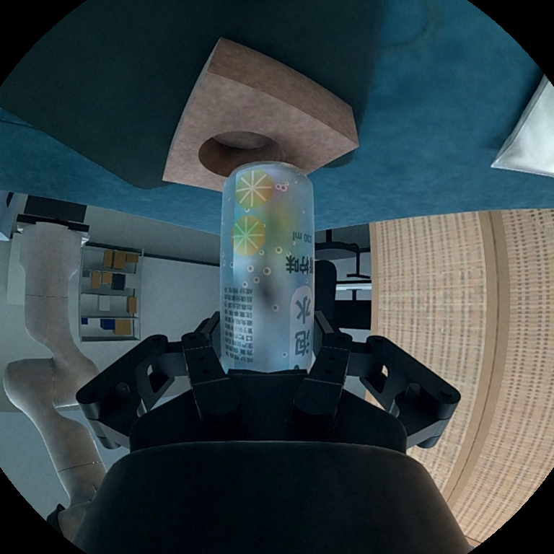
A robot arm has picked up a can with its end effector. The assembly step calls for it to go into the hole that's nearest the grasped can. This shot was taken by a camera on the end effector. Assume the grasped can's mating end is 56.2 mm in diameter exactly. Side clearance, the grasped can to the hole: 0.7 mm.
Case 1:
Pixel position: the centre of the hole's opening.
(241, 158)
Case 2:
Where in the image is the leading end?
(268, 178)
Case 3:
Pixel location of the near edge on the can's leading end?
(272, 160)
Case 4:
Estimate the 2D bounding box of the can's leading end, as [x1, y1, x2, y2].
[229, 160, 307, 191]
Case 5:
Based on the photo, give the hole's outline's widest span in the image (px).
87 px
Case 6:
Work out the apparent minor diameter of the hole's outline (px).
48 px
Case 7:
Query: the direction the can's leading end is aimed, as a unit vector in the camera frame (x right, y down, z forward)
[0.01, -1.00, -0.01]
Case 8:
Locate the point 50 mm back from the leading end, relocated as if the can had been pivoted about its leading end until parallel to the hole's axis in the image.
(265, 255)
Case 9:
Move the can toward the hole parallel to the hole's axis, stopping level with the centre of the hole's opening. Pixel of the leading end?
(268, 159)
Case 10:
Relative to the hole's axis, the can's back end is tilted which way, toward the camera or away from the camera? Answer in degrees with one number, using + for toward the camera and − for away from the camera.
-5.4
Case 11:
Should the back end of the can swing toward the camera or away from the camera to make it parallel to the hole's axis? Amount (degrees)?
Toward, 5.4 degrees
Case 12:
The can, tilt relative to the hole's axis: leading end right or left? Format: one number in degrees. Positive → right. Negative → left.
-1.0
